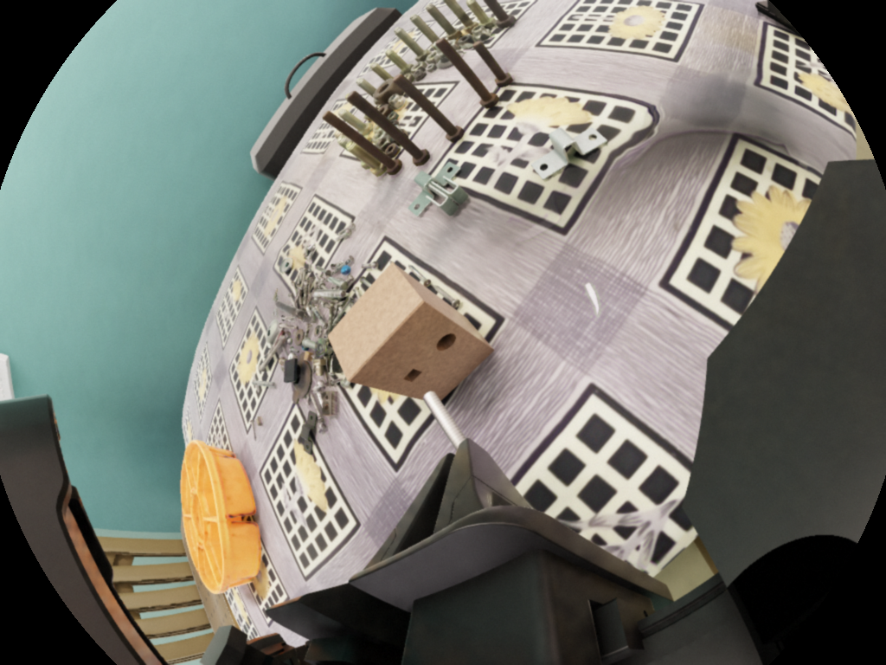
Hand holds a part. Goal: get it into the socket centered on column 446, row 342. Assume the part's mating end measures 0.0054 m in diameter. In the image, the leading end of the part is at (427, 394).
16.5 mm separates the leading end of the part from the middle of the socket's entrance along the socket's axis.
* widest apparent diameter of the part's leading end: 14 px
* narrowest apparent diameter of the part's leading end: 5 px
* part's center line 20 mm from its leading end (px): (455, 436)
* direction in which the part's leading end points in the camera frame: [-0.53, -0.70, 0.49]
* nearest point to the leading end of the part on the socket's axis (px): (467, 369)
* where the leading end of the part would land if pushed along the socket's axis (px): (408, 364)

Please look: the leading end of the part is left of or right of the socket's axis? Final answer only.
left
